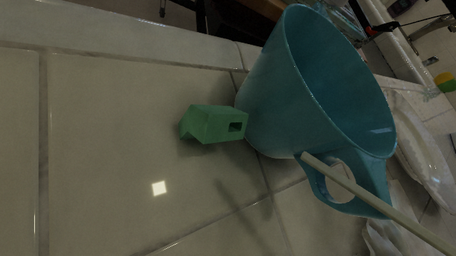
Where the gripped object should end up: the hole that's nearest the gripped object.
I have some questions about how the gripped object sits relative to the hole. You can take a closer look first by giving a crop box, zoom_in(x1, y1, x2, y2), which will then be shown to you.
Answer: zoom_in(200, 46, 410, 256)
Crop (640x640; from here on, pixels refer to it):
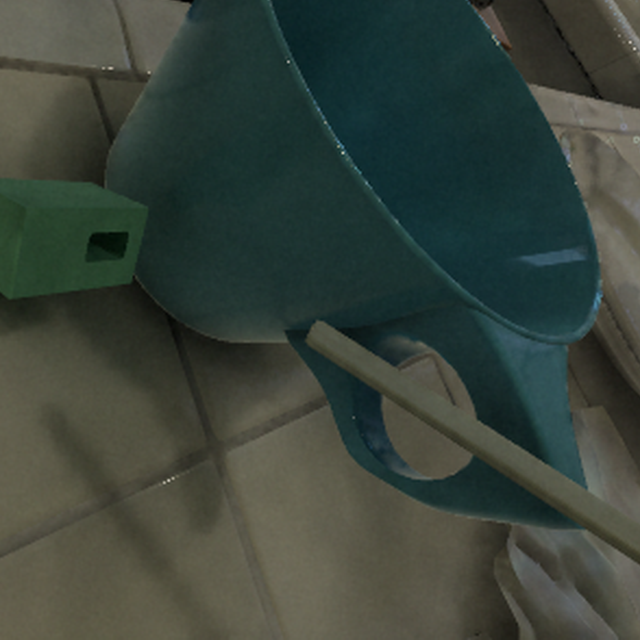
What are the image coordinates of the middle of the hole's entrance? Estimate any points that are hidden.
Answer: (107, 246)
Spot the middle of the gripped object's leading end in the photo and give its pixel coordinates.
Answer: (311, 330)
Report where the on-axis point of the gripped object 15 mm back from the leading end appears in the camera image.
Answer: (439, 414)
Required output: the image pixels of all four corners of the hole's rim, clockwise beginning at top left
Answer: (90, 233), (130, 231), (123, 259), (84, 262)
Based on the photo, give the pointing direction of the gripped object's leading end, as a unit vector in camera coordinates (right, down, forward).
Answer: [-0.77, -0.55, 0.32]
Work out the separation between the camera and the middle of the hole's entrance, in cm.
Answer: 8.3 cm
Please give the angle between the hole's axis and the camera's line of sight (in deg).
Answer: 47°
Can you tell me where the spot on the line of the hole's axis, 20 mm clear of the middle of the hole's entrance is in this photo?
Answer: (201, 298)
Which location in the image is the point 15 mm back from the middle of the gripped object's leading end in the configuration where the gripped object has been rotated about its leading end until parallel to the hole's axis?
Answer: (456, 403)
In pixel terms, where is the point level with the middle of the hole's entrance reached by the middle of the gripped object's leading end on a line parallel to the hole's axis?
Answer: (117, 232)
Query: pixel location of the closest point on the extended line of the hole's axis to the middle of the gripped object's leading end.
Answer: (297, 350)
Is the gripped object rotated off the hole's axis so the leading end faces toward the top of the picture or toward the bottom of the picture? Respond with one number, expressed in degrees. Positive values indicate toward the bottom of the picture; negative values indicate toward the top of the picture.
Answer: -7
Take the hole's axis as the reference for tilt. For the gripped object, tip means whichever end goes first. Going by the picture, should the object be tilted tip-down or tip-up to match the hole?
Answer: tip-down
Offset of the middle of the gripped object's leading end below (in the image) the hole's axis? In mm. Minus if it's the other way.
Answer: -3
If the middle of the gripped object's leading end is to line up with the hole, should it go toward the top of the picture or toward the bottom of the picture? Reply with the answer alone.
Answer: down
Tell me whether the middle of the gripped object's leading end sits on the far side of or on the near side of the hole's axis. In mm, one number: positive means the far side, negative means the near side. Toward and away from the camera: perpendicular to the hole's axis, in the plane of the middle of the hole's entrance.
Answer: 0
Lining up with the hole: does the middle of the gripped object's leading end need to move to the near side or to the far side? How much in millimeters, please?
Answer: 0 mm
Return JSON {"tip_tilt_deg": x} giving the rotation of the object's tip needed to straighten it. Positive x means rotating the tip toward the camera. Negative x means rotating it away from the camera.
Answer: {"tip_tilt_deg": -26}
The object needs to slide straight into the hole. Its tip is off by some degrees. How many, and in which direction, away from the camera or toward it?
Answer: 26 degrees, toward the camera.
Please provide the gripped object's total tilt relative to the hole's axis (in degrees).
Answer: 27°
